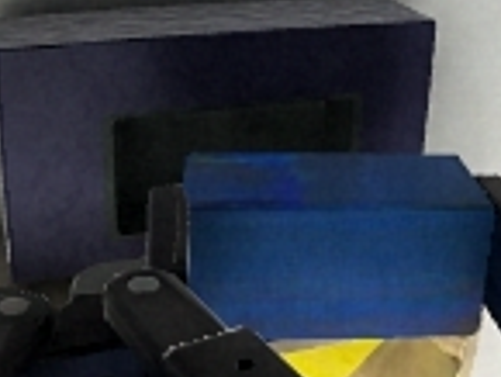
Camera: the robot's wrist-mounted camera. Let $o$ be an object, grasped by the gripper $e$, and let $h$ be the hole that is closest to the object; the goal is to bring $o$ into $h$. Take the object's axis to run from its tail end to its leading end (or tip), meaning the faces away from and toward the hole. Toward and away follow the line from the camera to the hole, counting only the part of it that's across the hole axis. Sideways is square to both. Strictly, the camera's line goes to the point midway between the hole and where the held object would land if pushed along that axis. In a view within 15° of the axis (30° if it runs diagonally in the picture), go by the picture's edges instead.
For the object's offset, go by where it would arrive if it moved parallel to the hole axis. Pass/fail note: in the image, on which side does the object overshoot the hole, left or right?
Right
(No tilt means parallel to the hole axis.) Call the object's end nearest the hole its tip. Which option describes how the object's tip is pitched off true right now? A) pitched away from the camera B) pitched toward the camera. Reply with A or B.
A
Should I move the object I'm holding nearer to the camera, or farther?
I should move it nearer.
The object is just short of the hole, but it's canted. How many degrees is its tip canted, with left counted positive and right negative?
-12°
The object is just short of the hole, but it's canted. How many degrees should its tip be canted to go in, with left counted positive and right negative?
+12°
